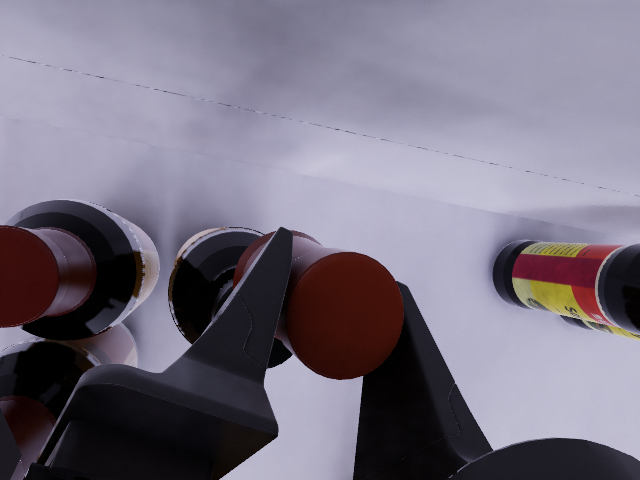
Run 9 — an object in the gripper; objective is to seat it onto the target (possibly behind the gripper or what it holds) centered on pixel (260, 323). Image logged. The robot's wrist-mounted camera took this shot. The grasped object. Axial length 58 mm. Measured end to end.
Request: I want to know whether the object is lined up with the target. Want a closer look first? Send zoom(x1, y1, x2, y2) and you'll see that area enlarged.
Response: zoom(130, 160, 390, 420)
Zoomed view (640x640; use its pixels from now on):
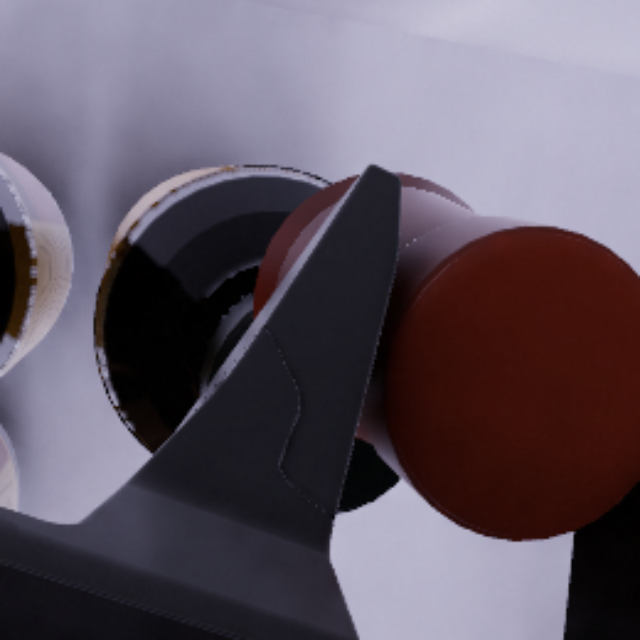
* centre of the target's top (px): (321, 402)
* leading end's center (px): (385, 306)
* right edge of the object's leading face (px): (512, 302)
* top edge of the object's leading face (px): (387, 171)
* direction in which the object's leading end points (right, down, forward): [-0.34, -0.05, 0.94]
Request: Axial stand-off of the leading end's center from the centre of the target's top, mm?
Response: Unclear when looking along the axis: about 0 to 10 mm. A look from the side would help.
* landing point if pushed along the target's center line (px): (381, 304)
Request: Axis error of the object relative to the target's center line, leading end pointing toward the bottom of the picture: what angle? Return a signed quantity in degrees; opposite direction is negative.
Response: -2.5
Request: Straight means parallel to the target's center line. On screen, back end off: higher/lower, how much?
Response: Lower, 2.5°
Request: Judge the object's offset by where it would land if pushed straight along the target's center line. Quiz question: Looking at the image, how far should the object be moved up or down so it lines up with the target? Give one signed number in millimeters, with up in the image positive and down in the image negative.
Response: -13.9 mm
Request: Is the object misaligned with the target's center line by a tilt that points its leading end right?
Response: no
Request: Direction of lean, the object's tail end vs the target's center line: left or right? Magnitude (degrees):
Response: 4.8 degrees right
